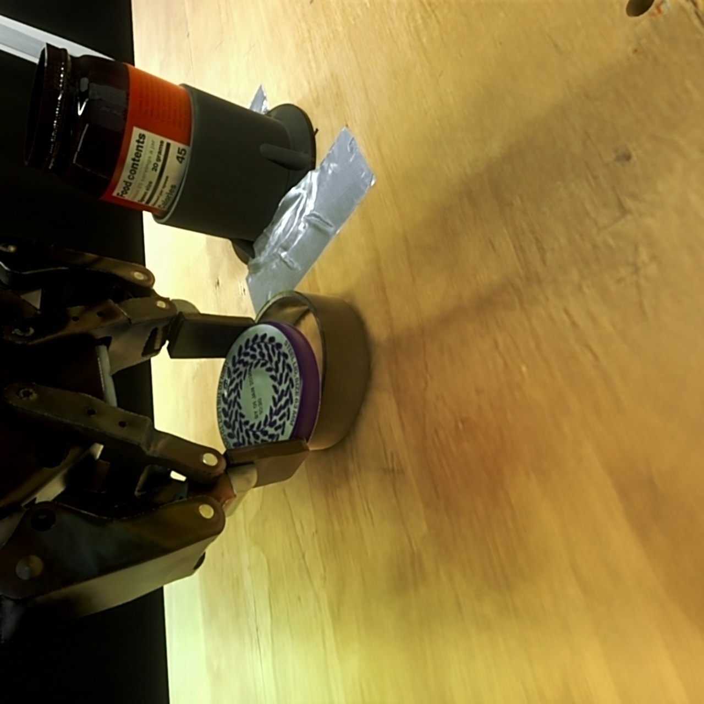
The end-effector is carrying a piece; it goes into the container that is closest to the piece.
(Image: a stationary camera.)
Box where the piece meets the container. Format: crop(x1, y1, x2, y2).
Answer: crop(60, 210, 490, 640)
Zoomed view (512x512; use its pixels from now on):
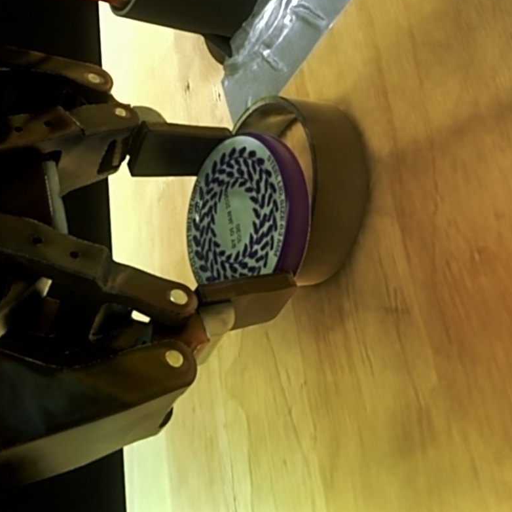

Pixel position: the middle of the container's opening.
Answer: (260, 191)

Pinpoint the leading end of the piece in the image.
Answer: (252, 221)

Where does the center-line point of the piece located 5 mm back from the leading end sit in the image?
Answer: (241, 220)

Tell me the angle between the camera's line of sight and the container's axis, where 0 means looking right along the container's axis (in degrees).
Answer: 59°

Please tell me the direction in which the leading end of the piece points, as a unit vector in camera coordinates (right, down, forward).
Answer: [0.71, 0.13, 0.70]

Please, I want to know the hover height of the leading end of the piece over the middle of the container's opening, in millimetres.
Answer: 18.3 mm

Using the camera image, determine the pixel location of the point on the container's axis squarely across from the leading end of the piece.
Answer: (222, 188)

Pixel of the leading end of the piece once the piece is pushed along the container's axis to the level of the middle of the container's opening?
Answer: (292, 223)

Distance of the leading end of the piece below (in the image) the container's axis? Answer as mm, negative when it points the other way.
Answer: 12.1

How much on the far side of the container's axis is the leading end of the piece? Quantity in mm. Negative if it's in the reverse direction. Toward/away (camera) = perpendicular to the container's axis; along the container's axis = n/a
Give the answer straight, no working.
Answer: -25.8

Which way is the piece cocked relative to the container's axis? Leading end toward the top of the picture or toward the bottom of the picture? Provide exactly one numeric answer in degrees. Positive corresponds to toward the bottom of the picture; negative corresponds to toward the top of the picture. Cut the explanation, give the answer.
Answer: 2

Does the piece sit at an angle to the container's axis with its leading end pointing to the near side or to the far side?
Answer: far side

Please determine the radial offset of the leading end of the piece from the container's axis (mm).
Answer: 28.5 mm

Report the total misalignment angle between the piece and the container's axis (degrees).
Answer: 5°
